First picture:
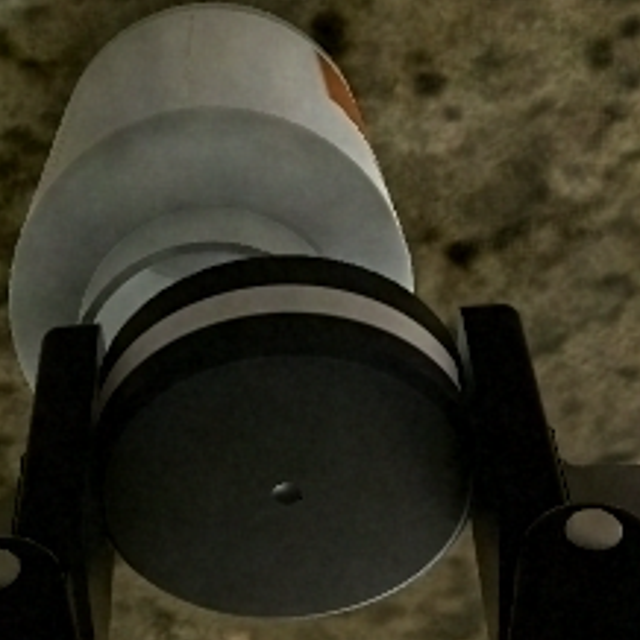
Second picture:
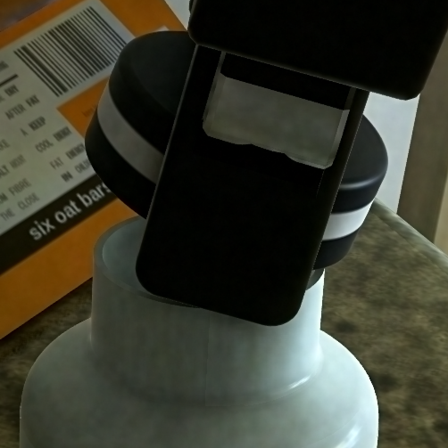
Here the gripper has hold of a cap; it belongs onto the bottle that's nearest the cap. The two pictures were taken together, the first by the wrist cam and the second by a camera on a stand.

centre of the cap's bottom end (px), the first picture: (281, 398)
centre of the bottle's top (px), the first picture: (212, 376)
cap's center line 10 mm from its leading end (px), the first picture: (284, 463)
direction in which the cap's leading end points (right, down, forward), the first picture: [-0.04, -0.58, 0.82]
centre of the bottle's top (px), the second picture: (209, 256)
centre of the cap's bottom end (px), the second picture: (219, 190)
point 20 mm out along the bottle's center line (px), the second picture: (217, 121)
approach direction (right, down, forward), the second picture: [-0.10, 0.89, 0.44]
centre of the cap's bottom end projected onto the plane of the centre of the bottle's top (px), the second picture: (216, 233)
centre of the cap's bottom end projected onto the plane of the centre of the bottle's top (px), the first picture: (279, 375)
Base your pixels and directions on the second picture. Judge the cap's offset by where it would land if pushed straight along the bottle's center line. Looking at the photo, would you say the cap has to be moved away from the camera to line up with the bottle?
No
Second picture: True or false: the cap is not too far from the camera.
False
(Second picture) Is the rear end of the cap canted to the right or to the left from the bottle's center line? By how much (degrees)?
right, 19°
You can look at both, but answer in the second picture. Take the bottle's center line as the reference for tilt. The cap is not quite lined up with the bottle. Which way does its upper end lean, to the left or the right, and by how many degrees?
To the right, 19°
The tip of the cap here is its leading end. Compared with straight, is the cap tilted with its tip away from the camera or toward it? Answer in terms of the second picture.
It's tilted with its tip away from the camera.
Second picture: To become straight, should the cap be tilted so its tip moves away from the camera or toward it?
It should be tilted so its tip moves toward the camera.
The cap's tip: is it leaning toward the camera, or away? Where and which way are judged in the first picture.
toward
